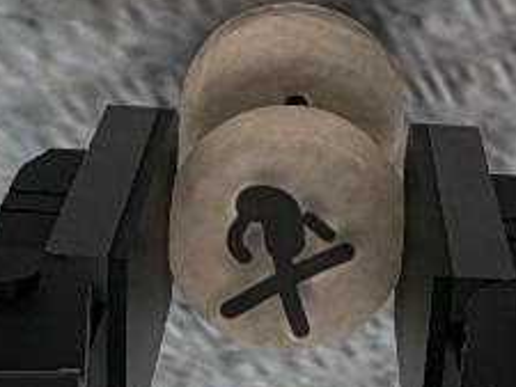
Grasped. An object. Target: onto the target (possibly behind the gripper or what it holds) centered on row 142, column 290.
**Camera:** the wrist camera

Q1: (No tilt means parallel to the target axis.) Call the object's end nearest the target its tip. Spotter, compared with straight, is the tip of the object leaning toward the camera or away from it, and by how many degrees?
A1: Away from the camera, 18°
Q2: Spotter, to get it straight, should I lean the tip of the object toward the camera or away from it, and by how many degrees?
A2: Toward the camera, 18°
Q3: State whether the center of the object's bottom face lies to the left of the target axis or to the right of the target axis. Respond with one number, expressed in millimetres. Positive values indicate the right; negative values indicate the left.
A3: 0.4
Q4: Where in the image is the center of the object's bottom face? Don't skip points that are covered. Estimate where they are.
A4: (289, 206)
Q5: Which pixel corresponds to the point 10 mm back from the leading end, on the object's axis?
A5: (285, 247)
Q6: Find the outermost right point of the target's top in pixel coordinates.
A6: (398, 150)
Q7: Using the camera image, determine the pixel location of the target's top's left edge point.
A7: (182, 134)
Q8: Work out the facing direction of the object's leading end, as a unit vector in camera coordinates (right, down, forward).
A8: [-0.01, -0.38, 0.92]
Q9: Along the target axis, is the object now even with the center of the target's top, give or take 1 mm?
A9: No
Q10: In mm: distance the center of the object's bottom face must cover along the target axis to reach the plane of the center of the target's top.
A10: 10.3 mm
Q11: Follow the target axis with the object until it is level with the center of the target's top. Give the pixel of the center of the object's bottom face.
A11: (293, 145)
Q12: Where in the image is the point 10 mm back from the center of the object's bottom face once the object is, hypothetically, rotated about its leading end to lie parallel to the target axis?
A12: (284, 272)
